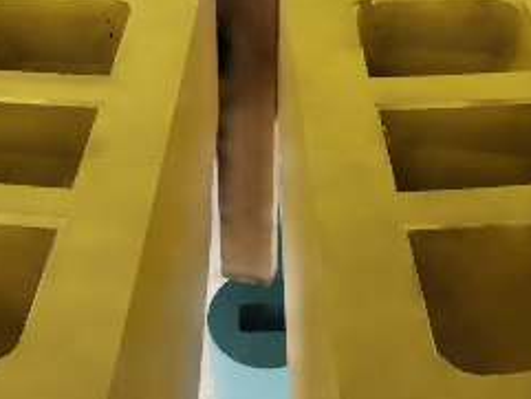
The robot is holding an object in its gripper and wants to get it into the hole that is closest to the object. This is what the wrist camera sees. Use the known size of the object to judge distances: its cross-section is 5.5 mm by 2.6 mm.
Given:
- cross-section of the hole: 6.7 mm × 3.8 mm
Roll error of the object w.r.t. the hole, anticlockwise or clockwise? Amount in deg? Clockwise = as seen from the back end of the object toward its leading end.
clockwise, 13°

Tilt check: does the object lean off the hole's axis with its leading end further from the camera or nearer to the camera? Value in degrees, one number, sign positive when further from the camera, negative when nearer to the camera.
-5

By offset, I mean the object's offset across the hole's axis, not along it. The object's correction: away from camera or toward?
Away from the camera.

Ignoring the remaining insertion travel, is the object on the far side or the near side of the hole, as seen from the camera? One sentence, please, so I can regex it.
It is on the near side.

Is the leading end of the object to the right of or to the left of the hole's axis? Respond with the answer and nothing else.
left

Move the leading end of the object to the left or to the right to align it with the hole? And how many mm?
right, 2.0 mm

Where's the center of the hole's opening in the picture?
x=267, y=317

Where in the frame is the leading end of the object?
x=248, y=274

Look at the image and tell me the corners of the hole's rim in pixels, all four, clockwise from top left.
x=237, y=303, x=296, y=302, x=298, y=330, x=237, y=332

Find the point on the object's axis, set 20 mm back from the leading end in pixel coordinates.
x=248, y=164

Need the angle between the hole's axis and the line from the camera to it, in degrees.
25°

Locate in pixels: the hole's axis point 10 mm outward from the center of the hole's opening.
x=268, y=279

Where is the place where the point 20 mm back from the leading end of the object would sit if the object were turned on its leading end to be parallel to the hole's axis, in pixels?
x=248, y=178

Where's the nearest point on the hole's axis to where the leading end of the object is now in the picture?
x=268, y=268

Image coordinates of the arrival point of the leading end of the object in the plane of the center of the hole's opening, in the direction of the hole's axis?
x=249, y=323

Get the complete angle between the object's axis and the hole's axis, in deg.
5°
